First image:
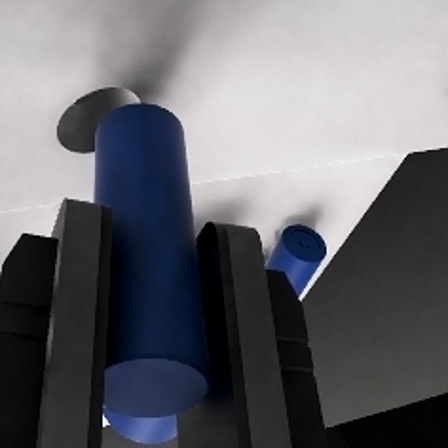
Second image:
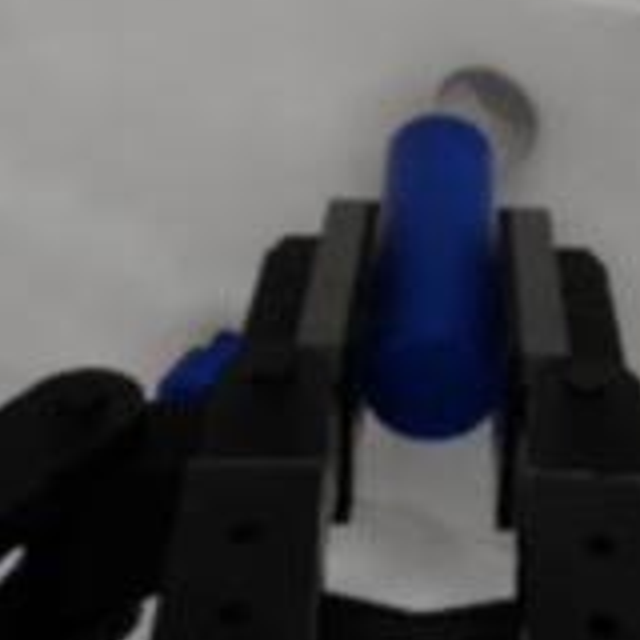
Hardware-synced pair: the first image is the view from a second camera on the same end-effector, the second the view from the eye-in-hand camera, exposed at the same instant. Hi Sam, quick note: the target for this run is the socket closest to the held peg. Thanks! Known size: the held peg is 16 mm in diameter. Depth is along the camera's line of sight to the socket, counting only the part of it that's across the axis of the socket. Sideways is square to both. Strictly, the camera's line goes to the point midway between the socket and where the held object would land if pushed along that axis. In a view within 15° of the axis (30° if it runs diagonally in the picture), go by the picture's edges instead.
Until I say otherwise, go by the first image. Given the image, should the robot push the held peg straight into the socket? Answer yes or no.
No. Tilt the held peg's rear end 18 degrees right and 14 degrees farther from the camera, pivoting on its leading end. Shift the held peg 5.3 mm left and 0.9 mm farther from the camera. Then guide it straight in.
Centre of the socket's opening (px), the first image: (99, 121)
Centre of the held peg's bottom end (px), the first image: (139, 135)
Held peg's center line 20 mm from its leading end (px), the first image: (143, 219)
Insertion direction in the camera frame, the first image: [-0.37, -0.68, 0.63]
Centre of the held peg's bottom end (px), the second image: (439, 159)
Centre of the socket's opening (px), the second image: (485, 118)
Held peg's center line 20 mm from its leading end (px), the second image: (436, 241)
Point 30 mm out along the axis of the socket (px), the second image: (402, 223)
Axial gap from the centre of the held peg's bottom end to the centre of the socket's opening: 8.0 mm
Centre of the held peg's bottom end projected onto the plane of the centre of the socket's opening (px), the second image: (459, 133)
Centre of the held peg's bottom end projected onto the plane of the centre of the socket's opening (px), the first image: (123, 105)
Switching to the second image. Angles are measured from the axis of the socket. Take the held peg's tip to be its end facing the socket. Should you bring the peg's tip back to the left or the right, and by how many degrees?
The right, 20°
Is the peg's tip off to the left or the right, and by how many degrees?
The left, 20°
